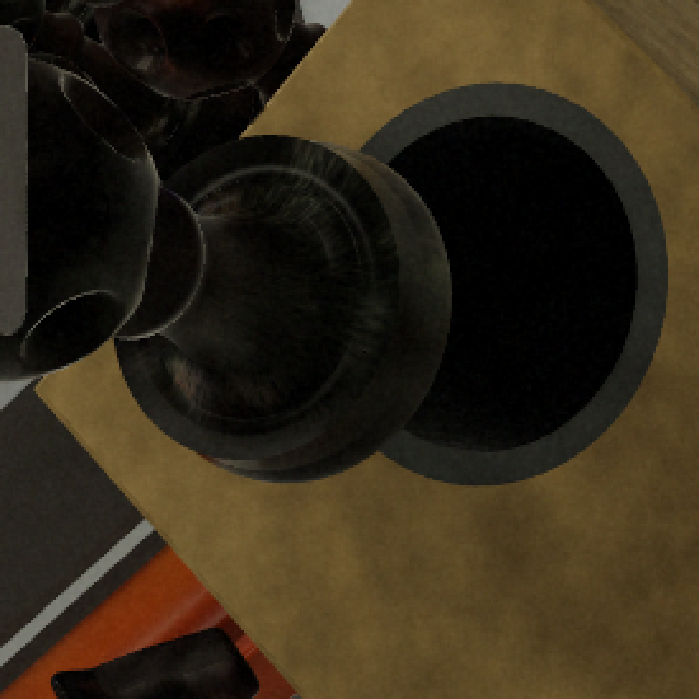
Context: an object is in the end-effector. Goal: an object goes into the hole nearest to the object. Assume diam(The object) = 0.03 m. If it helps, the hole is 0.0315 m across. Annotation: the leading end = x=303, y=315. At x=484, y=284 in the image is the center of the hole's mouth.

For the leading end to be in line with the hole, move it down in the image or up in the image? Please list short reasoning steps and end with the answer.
Leading end at x=303, y=315, hole at x=484, y=284
Gap along the axis ≈ 28.2 mm
Pushed straight in, it lands at x=453, y=342
Its miss has a component of 62.8 px down in the image
Scale that way ≈ 10.72 px/mm
Offset = 62.8 / 10.72 = 5.9 mm
Answer: up
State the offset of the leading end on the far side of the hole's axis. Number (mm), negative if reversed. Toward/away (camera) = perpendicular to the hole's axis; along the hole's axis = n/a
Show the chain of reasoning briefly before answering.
Leading end at x=303, y=315, hole at x=484, y=284
Gap along the axis ≈ 28.2 mm
Pushed straight in, it lands at x=453, y=342
Its miss has a component of 19.2 px away from the camera
Scale that way ≈ 9.47 px/mm
Offset = 19.2 / 9.47 = 2.0 mm
Answer: 2.0
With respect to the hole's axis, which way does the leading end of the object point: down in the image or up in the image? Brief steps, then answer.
Leading end at x=303, y=315
30 mm back along its center line: x=123, y=248
If it were straight, that would be at x=120, y=282
The difference has a component of 34.1 px up in the image
At about 12.38 px/mm, that's 34.1 / 12.38 = 2.8 mm
Its tail end leans asin(2.8 / 30) = 5° that way, so its leading end points down in the image
Answer: down
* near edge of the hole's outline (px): x=634, y=312
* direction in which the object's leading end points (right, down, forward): [0.45, 0.15, 0.88]
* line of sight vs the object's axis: 31°
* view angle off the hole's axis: 28°
